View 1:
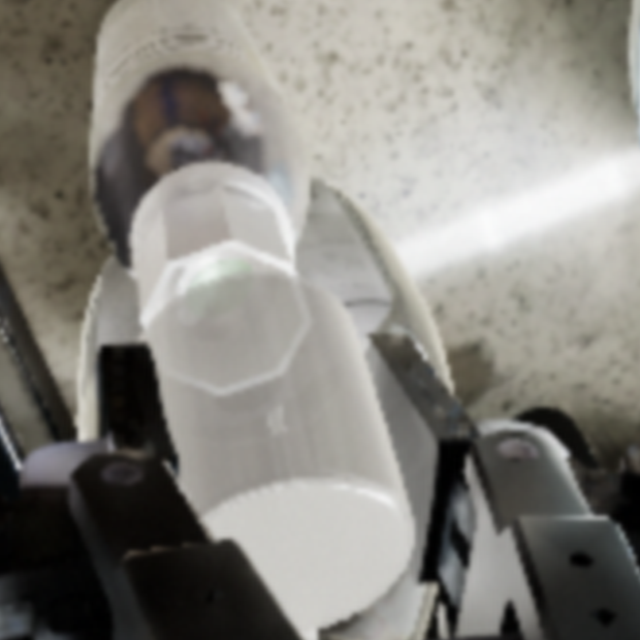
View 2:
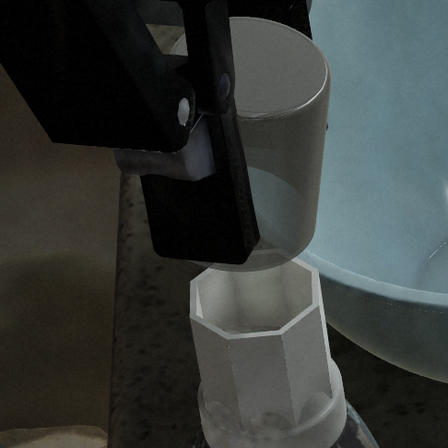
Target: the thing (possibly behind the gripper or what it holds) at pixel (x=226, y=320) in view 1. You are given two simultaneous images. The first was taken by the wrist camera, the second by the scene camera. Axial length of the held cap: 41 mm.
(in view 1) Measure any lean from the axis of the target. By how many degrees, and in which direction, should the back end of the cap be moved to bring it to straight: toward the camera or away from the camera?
12.5°, toward the camera

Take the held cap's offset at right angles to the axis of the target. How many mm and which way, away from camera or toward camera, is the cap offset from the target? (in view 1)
2 mm toward the camera.

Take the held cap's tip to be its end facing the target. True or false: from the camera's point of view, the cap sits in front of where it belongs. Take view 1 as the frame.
True

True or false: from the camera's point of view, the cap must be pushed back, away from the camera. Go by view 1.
True

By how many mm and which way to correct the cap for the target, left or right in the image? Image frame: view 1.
2 mm left

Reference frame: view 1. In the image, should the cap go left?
Yes

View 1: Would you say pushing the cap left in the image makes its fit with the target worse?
No
